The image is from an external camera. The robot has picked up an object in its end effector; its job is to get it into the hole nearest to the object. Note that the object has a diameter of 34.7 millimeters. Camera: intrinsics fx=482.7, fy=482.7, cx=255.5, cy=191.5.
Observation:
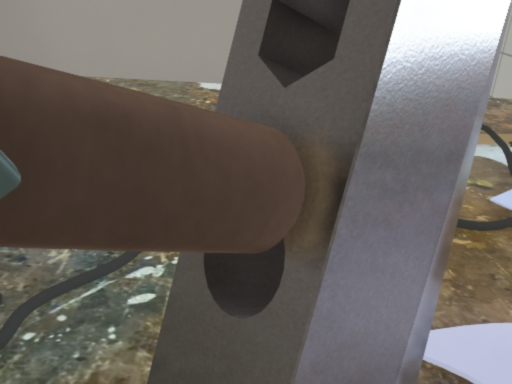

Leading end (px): (264, 190)
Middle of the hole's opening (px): (240, 255)
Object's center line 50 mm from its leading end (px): (93, 166)
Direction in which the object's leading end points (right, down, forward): [0.73, 0.10, 0.68]
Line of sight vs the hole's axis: 49°
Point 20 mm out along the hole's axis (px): (185, 252)
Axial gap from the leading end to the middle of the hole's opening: 5.0 mm
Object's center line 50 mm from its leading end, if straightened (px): (92, 159)
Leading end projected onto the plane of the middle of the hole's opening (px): (276, 192)
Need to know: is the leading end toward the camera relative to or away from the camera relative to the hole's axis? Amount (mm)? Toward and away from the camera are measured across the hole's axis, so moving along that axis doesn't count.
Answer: Toward, 12.5 mm
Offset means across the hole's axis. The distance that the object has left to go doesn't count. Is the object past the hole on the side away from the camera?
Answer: No
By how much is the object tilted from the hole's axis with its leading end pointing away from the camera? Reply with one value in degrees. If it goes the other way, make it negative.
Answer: 1
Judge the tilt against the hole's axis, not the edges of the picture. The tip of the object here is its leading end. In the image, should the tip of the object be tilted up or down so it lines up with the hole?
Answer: down
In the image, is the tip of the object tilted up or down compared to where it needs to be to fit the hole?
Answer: up
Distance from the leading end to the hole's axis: 23.1 mm
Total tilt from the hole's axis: 2°
